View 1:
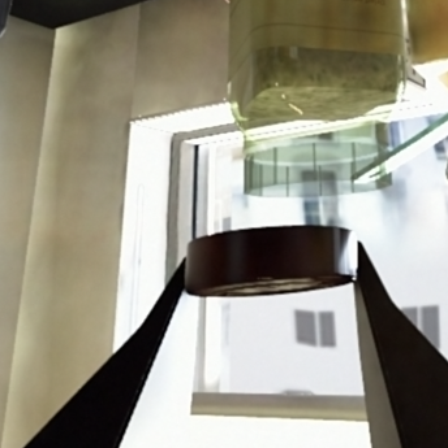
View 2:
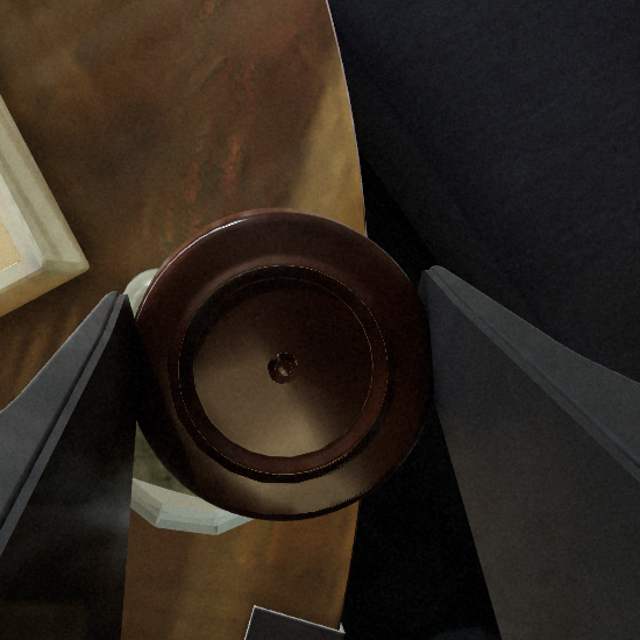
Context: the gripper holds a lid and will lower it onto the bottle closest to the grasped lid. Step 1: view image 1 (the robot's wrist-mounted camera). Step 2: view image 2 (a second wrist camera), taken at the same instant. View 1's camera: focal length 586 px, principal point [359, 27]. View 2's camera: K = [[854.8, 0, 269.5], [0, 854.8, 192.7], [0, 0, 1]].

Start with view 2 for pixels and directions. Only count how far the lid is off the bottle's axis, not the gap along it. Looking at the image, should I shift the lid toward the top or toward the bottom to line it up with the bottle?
Shift it toward the bottom of the image.
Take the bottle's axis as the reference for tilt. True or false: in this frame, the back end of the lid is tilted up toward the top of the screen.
False
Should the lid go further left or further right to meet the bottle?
left
